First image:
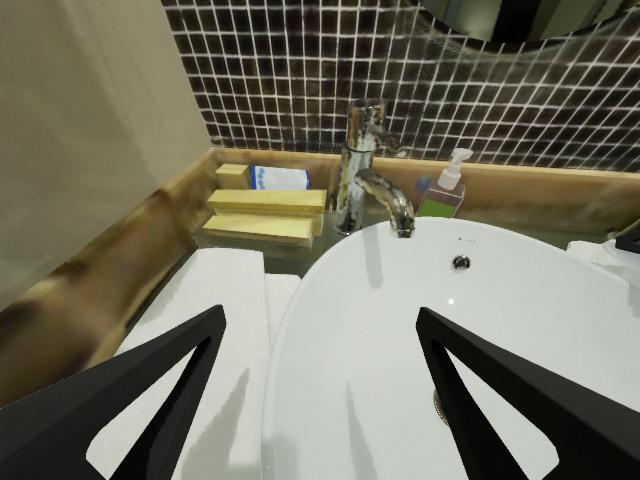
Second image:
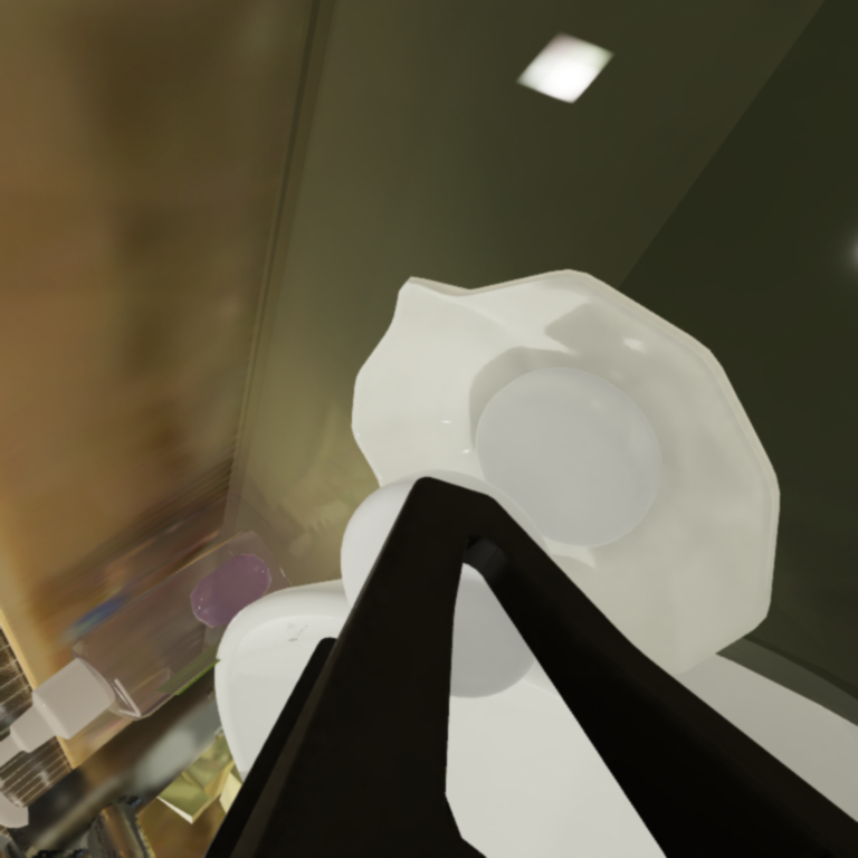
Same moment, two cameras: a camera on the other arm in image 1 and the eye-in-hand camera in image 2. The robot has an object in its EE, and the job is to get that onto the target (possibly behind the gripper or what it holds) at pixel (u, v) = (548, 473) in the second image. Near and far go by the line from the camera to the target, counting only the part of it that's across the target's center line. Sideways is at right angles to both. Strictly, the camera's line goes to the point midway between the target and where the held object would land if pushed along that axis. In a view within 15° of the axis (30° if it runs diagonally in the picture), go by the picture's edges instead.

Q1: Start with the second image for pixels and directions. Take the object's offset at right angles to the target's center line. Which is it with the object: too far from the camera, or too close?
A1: Too far from the camera, 7.7 mm.
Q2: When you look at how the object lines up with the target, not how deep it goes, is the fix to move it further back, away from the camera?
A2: No
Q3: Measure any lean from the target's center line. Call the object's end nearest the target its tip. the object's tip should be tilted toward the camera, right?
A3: yes
